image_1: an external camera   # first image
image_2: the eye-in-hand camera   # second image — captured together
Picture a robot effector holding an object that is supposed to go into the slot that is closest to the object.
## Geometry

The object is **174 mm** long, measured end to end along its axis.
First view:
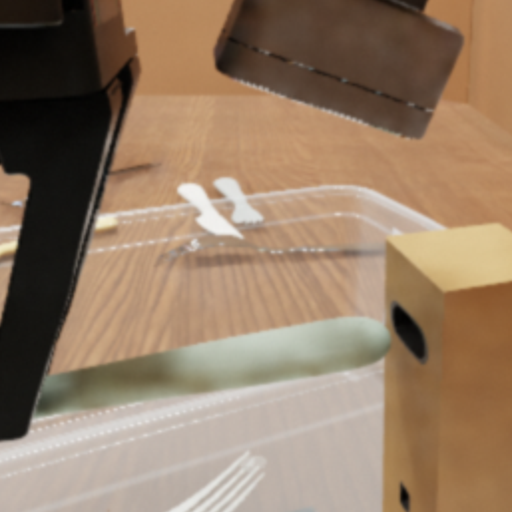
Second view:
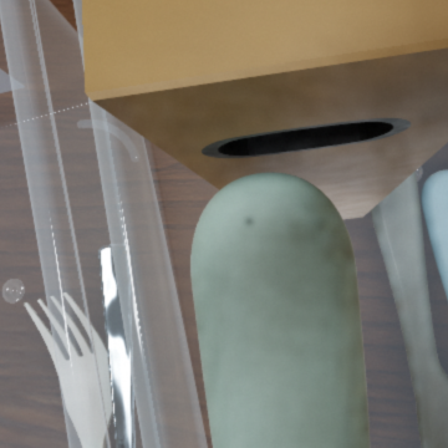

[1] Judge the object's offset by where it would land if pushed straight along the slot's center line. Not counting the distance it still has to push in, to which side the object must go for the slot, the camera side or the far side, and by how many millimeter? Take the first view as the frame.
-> To the camera side, 8 mm.
